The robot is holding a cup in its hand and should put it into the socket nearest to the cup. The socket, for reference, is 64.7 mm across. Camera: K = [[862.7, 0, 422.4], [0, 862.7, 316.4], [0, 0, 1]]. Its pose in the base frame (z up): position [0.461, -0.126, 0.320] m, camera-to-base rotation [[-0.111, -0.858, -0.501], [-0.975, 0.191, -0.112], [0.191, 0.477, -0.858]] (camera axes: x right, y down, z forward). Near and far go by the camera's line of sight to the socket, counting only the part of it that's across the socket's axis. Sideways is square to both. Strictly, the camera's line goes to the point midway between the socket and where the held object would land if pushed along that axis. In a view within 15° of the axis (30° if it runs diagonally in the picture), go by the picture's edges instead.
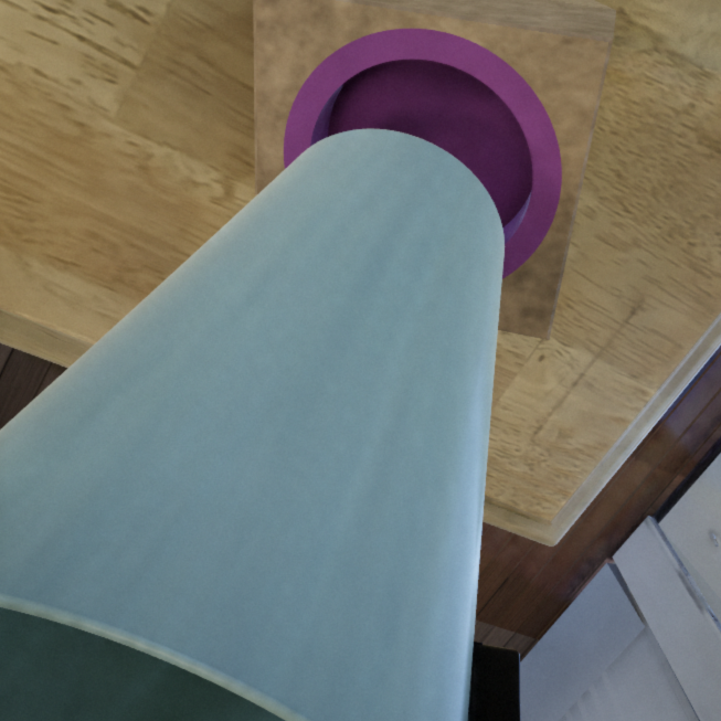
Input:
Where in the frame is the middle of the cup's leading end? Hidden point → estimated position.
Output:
(391, 230)

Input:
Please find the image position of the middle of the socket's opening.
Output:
(418, 174)

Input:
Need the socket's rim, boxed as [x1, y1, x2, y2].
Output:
[309, 60, 531, 274]

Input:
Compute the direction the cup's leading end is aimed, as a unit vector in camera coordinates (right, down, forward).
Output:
[0.25, -0.64, 0.73]

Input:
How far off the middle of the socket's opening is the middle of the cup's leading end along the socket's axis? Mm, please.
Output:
43 mm

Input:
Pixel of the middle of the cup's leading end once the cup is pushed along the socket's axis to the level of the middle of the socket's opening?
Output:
(427, 165)

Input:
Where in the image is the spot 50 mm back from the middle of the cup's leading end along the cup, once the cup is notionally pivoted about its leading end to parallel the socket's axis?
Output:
(328, 342)

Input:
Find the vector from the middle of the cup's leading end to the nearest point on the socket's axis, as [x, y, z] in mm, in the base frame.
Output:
[-2.5, 2.7, -1.1]

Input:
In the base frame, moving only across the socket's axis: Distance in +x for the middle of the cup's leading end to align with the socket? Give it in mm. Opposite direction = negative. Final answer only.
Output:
-2

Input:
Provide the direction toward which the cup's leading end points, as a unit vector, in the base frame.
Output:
[0.15, -0.44, -0.88]

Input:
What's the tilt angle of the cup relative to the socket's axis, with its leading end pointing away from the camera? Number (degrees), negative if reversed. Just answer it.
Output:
-9

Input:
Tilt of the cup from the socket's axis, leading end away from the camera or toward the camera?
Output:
Toward

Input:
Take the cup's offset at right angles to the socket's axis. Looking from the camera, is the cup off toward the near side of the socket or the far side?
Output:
Near side

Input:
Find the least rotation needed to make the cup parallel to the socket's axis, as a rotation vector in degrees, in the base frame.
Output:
[3, 8, -4]
